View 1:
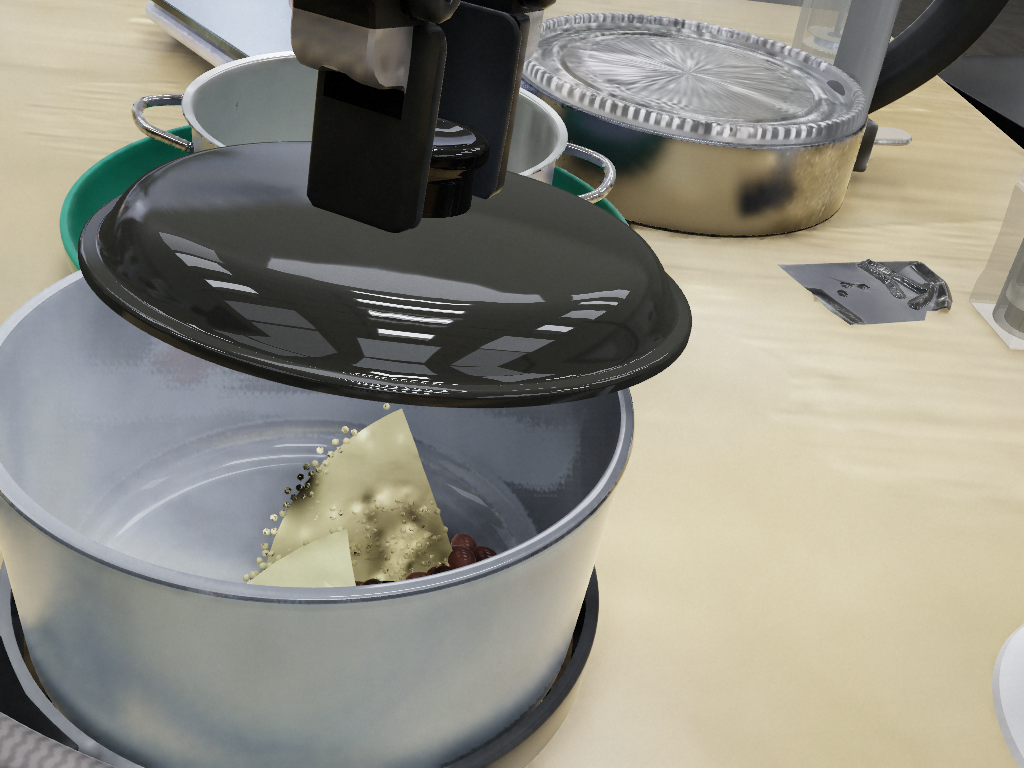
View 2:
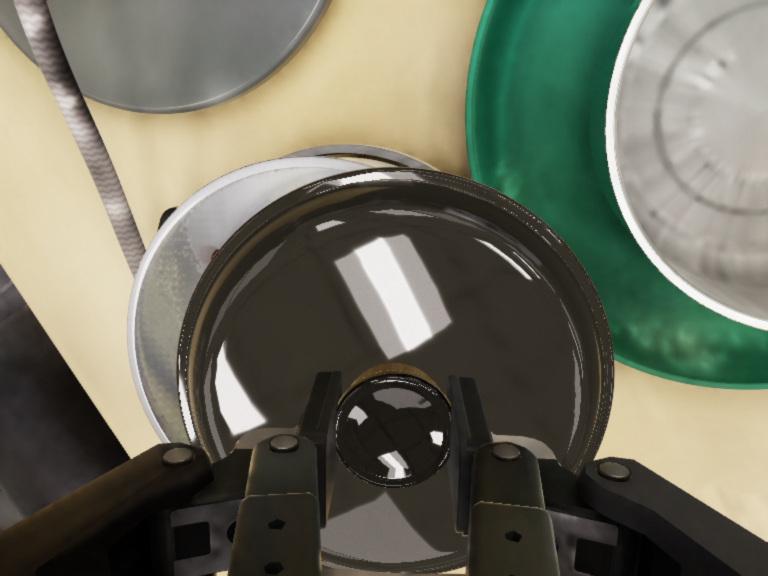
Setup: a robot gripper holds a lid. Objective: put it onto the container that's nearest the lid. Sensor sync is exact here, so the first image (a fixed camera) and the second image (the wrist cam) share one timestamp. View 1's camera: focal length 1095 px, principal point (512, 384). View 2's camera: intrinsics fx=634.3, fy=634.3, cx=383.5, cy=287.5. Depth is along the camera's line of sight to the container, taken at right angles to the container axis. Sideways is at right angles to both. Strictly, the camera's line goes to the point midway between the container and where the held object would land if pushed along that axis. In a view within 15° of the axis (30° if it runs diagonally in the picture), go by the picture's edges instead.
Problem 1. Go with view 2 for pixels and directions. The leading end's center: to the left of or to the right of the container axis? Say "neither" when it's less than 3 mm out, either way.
Right
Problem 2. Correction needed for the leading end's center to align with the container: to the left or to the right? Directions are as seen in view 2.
Left
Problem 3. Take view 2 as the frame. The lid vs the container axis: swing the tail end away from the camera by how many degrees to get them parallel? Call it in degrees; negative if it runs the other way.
4
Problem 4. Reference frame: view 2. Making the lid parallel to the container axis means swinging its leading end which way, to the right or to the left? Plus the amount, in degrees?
Right, 6 degrees
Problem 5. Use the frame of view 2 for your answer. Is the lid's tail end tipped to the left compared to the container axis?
No
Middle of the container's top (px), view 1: (319, 369)
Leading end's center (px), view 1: (397, 266)
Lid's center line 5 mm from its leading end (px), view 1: (400, 243)
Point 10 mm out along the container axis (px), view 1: (320, 325)
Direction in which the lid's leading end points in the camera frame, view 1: [-0.16, 0.89, 0.43]
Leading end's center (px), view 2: (394, 387)
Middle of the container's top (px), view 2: (314, 363)
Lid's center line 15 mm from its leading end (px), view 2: (394, 409)
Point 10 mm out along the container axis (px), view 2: (306, 375)
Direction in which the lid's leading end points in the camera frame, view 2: [0.02, -0.24, 0.97]
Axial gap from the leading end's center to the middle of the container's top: 1.2 cm
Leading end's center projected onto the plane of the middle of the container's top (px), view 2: (399, 370)
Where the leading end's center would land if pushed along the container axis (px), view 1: (393, 317)
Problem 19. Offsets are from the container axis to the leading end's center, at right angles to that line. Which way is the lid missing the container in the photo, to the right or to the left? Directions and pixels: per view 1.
It's missing it to the right.
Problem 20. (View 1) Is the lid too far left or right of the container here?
right
